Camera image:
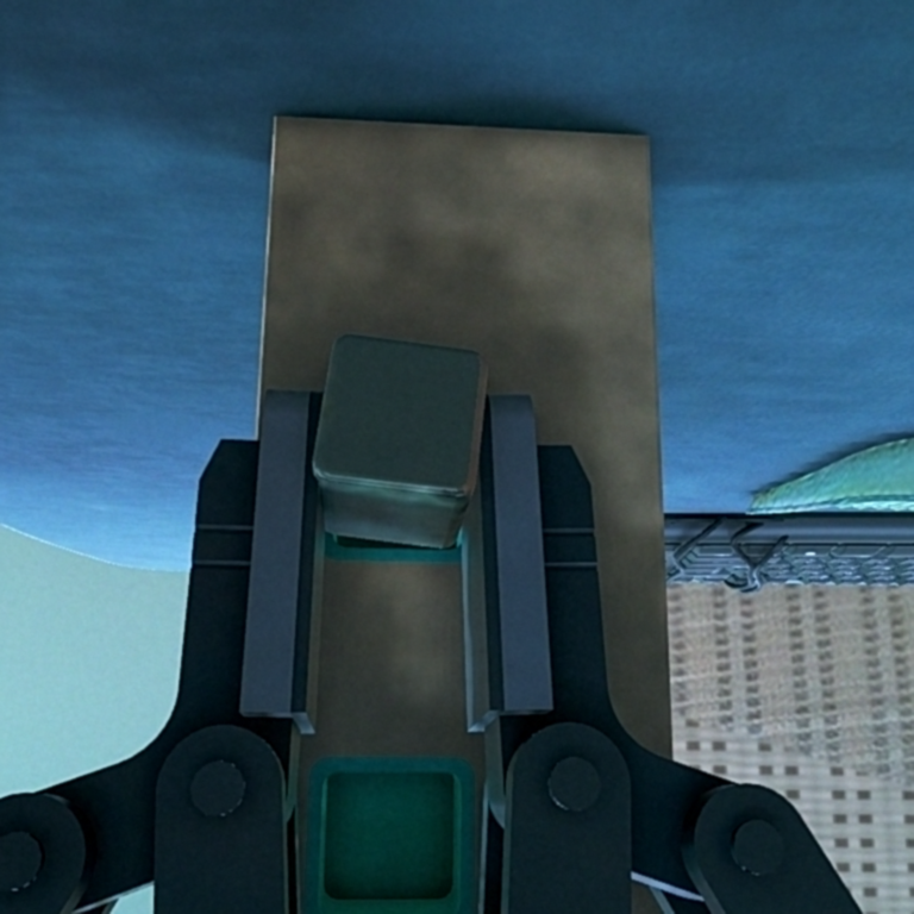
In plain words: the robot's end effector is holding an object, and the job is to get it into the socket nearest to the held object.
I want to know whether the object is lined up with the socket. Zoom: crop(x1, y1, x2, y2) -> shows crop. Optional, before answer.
crop(300, 420, 560, 680)
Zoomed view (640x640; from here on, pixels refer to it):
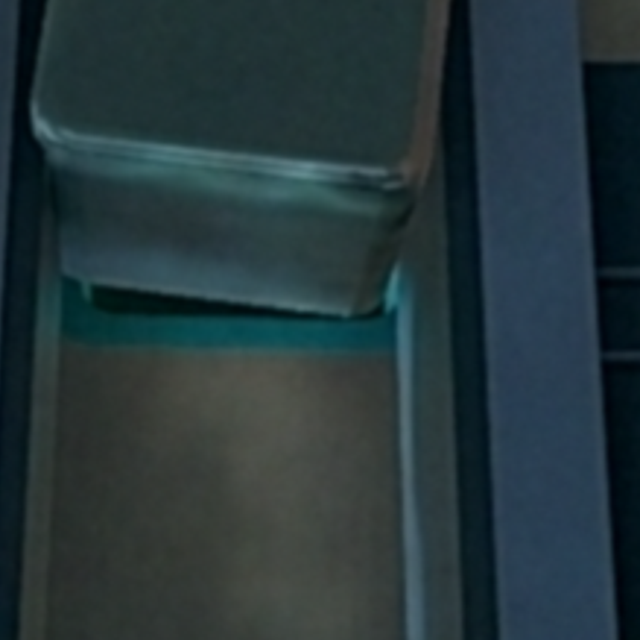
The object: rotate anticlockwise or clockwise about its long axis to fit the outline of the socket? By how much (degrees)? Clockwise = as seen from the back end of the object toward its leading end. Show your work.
Across its leading end, its midline runs from [70, 121] to [401, 165]
Matched to the socket, that would run from [69, 138] to [402, 148]
So it's rolled about 6° clockwise
Answer: 6 deg anticlockwise
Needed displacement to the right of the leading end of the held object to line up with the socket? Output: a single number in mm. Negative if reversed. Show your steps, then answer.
Leading end at [236, 143], socket at [244, 159]
Gap along the axis ≈ 14.7 mm
Pushed straight in, it lands at [232, 194]
Its miss has a component of 11.8 px to the left
Scale that way ≈ 16.67 px/mm
Offset = 11.8 / 16.67 = 0.7 mm
Answer: 0.7
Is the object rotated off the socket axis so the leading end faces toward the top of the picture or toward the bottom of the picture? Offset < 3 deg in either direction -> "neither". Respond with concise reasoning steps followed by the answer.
Leading end at [236, 143]
20 mm back along its center line: [250, 1]
If it were straight, that would be at [244, 52]
The difference has a component of 51.9 px toward the top of the picture
At about 21.0 px/mm, that's 51.9 / 21.0 = 2.5 mm
Its back end leans asin(2.5 / 20) = 7° that way, so its leading end points toward the bottom of the picture
Answer: Down
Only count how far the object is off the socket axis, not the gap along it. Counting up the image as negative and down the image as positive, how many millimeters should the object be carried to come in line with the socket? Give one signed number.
-2.2 mm
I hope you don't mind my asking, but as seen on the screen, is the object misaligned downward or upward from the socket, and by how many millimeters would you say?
Downward, 2.2 mm
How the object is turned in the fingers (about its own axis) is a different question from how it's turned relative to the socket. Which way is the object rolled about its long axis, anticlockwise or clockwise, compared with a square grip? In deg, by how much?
7 deg clockwise
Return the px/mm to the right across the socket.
16.6
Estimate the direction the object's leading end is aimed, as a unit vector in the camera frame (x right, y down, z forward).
[-0.09, 0.35, 0.93]
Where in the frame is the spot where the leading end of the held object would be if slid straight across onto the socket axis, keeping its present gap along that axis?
[250, 104]
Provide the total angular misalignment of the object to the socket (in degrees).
7
